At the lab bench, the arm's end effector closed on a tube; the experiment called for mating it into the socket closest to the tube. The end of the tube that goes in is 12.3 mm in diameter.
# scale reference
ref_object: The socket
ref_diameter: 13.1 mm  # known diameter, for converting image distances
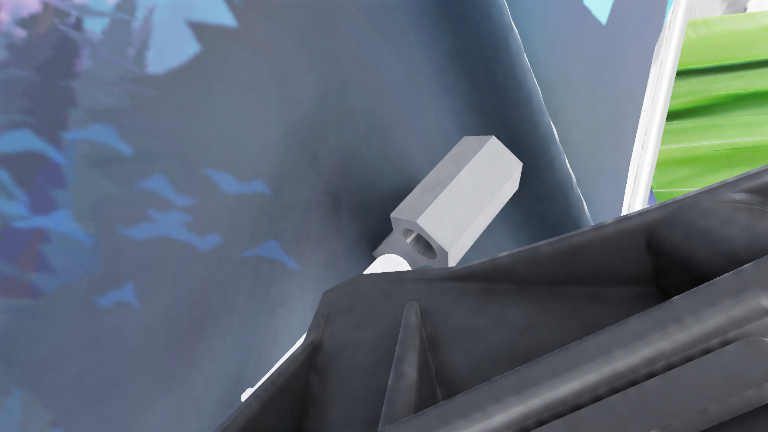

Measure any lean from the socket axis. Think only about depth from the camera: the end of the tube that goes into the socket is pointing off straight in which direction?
Away from the camera
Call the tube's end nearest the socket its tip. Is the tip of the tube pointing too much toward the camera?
No
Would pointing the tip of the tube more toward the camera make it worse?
No
